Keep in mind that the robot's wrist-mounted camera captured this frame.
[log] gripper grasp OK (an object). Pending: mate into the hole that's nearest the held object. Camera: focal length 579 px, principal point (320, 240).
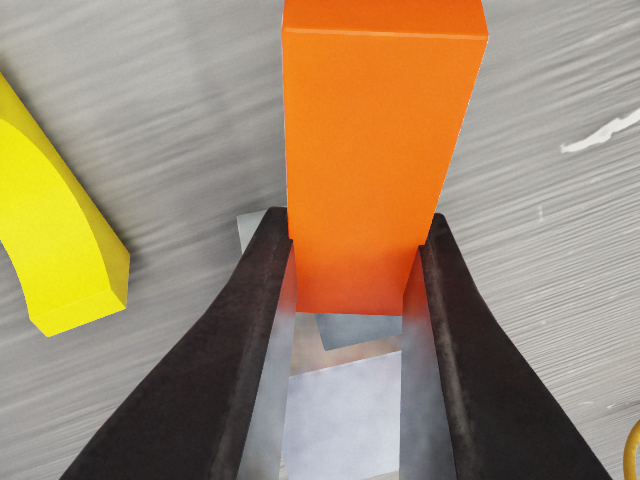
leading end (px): (346, 289)
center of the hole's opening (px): (371, 316)
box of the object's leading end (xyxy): [290, 263, 402, 317]
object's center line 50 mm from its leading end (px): (365, 141)
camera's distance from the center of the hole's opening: 14.5 cm
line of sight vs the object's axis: 30°
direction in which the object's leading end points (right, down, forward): [-0.02, 0.56, 0.83]
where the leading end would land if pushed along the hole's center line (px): (349, 316)
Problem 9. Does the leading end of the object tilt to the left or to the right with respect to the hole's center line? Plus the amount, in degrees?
left, 7°
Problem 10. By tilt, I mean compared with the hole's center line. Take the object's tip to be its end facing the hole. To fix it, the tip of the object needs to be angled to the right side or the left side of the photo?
It needs to be angled to the right side.
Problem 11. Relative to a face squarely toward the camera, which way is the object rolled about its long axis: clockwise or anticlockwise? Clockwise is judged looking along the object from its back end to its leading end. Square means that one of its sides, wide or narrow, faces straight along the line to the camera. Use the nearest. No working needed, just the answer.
anticlockwise
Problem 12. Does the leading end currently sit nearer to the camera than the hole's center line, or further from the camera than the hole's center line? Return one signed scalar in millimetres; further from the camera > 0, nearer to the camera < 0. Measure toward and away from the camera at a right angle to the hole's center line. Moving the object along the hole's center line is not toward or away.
0.4
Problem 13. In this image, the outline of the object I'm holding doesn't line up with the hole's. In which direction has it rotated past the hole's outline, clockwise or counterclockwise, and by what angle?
Clockwise, 14°.
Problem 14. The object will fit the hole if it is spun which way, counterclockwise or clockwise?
counterclockwise
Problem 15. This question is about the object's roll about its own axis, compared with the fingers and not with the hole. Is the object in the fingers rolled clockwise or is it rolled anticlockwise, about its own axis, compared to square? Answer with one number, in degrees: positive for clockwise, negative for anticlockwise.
-3
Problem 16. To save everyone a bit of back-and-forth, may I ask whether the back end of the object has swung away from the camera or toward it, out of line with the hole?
Toward
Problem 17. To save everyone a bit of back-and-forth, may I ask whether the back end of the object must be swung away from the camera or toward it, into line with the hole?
Away
